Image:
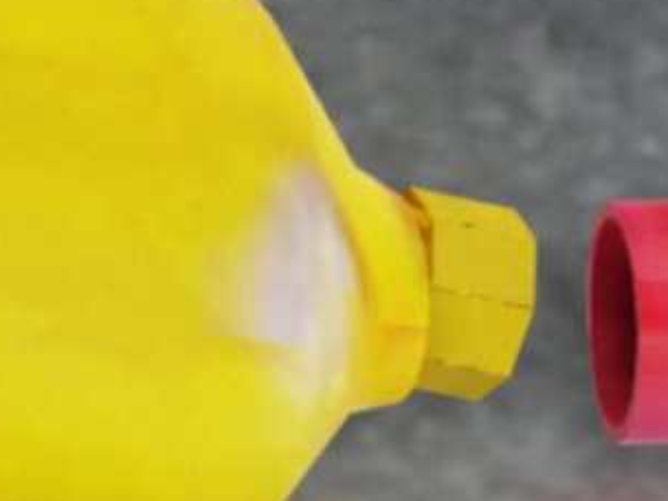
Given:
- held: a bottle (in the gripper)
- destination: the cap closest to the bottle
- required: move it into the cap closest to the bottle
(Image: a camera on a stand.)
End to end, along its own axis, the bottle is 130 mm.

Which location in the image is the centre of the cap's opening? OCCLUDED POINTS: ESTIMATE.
(615, 323)
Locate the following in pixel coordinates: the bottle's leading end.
(495, 305)
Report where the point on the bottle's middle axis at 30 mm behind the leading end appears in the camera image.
(147, 231)
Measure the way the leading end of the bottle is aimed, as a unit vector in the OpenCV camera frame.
[0.90, 0.18, 0.40]
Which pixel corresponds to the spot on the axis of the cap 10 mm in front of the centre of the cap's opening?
(490, 325)
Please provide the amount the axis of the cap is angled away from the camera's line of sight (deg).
79 degrees
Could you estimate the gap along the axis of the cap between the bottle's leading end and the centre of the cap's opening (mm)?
9.3 mm
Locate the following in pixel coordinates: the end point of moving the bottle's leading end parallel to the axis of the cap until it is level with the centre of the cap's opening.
(611, 302)
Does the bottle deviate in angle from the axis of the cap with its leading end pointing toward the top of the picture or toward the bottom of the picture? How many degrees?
down, 12 degrees
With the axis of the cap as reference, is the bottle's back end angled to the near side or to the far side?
near side
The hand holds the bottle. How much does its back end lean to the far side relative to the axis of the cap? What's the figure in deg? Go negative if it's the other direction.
-13
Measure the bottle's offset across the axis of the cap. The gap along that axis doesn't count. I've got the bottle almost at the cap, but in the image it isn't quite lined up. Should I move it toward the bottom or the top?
bottom
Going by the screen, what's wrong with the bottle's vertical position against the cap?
It's high
